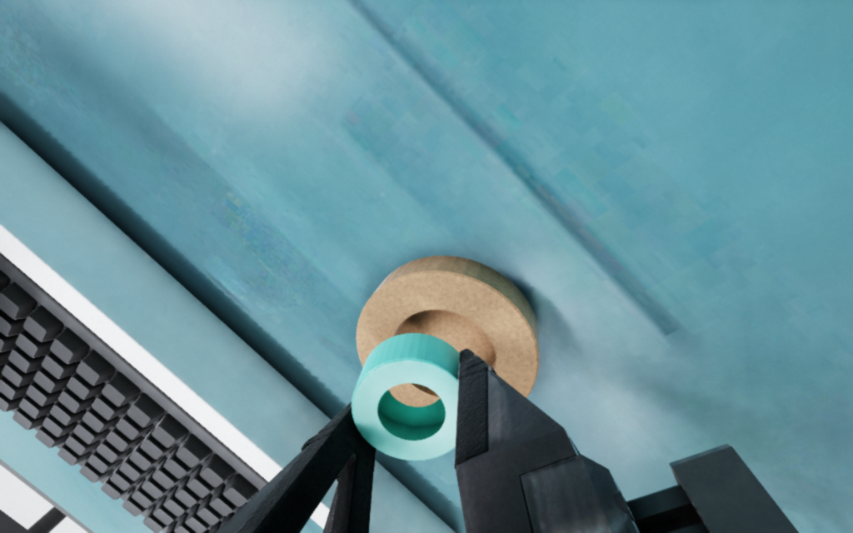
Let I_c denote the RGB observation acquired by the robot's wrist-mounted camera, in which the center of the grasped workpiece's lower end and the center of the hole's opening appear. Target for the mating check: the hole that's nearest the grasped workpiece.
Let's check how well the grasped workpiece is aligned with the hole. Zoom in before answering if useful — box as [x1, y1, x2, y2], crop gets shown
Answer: [320, 260, 540, 480]
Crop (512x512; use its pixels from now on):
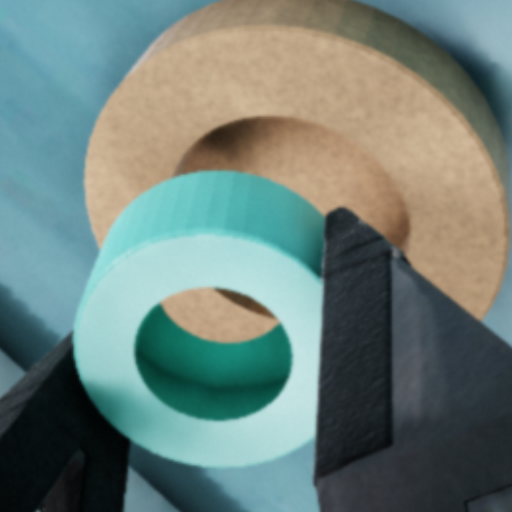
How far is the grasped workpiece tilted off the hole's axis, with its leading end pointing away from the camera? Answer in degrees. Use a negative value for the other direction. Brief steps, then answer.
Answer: Leading end at (224, 282)
10 mm back along its center line: (218, 319)
If it were straight, that would be at (208, 323)
The difference has a component of 6.8 px nearer to the camera
At about 4.7 px/mm, that's 6.8 / 4.7 = 1.4 mm
Its tail end leans asin(1.4 / 10) = 8° that way, so its leading end points further from the camera
Answer: 8
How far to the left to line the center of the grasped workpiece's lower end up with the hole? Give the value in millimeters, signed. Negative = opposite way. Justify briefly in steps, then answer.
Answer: Leading end at (224, 282), hole at (285, 224)
Gap along the axis ≈ 21.4 mm
Pushed straight in, it lands at (254, 210)
Its miss has a component of 34.4 px to the left
Scale that way ≈ 5.34 px/mm
Offset = 34.4 / 5.34 = 6.4 mm
Answer: -6.4
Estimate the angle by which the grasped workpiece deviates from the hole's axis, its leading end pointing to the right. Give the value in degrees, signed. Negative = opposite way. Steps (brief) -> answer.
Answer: Leading end at (224, 282)
10 mm back along its center line: (218, 319)
If it were straight, that would be at (208, 323)
The difference has a component of 8.6 px to the right
At about 6.28 px/mm, that's 8.6 / 6.28 = 1.4 mm
Its tail end leans asin(1.4 / 10) = 8° that way, so its leading end points to the left
Answer: -8
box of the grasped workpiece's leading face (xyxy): [99, 169, 351, 387]
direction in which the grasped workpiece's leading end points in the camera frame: [0.07, -0.32, 0.95]
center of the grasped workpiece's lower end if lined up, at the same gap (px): (259, 298)
